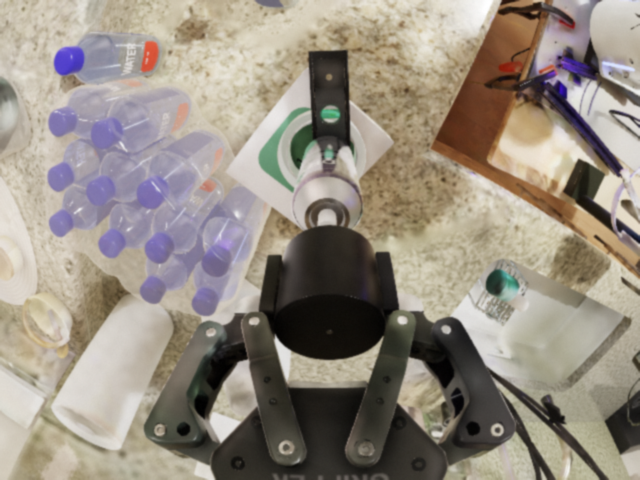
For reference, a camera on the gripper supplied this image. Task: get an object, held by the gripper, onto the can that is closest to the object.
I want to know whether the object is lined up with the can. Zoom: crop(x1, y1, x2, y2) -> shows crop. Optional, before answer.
crop(260, 200, 390, 330)
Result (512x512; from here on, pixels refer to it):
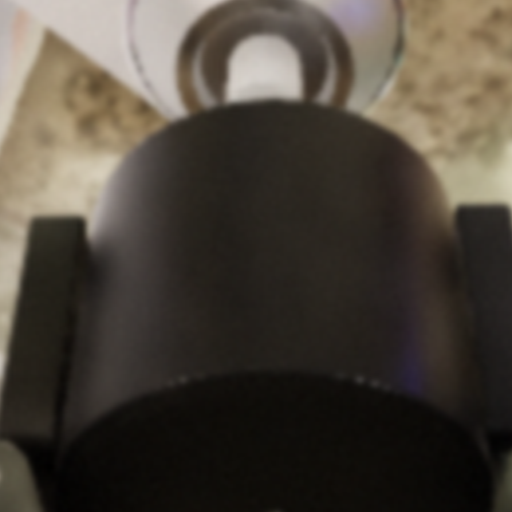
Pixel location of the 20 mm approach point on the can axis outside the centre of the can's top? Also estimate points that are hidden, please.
[262, 179]
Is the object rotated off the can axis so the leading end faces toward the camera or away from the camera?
toward
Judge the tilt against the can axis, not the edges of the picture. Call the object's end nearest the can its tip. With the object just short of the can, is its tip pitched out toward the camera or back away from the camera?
Out toward the camera
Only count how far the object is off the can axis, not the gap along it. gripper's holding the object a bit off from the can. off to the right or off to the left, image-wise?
to the right
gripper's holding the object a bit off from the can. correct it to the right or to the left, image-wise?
to the left
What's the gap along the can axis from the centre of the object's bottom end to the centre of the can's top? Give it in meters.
0.028 m
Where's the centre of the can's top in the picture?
[263, 113]
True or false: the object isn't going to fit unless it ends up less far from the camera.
True
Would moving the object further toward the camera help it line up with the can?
Yes
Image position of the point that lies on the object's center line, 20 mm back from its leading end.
[273, 349]
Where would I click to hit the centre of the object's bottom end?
[273, 246]
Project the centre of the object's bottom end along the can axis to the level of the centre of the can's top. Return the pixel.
[274, 147]
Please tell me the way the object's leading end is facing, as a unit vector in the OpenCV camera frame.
[0.02, -0.62, 0.79]
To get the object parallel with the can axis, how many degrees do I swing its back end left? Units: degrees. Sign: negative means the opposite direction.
0
